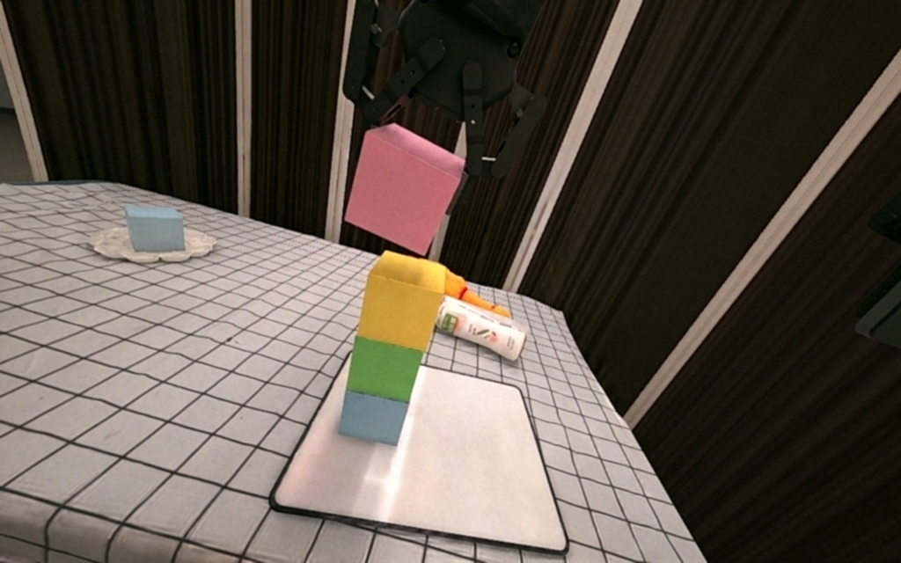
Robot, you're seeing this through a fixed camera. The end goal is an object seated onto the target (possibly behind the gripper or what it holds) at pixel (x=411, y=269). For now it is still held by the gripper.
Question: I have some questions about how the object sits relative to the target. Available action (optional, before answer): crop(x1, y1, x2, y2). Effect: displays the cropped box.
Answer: crop(200, 90, 460, 350)
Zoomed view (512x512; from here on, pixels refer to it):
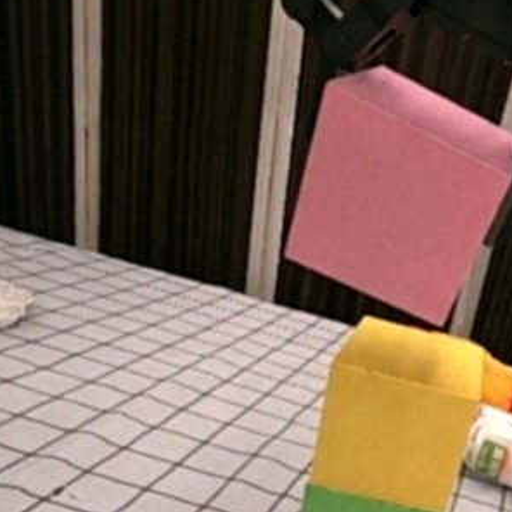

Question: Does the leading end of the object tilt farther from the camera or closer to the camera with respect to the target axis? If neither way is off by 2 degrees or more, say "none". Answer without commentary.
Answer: Farther

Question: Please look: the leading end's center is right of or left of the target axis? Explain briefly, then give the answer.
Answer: Leading end at (386, 261), target at (416, 353)
Gap along the axis ≈ 43.7 mm
Pushed straight on, it lands at (369, 345)
Its miss has a component of 48.5 px left
Scale that way ≈ 2.0 px/mm
Offset = 48.5 / 2.0 = 24.2 mm
So: Left

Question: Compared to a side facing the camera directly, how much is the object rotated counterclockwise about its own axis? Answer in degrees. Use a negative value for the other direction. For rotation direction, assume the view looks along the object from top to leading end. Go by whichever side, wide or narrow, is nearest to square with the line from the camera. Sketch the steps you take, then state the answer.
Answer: Across its leading end, its midline runs from (315, 228) to (454, 292)
Square to the camera, that would run from (313, 231) to (455, 289)
So it's rolled about 6° clockwise
So: -6

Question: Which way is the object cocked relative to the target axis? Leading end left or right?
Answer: Left

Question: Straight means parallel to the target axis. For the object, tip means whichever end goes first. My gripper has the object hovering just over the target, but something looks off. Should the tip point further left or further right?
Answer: Further right.
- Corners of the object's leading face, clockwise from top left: (283, 256), (341, 205), (464, 264), (441, 328)
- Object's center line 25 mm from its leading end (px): (404, 213)
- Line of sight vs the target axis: 68 degrees
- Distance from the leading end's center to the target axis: 24.7 mm
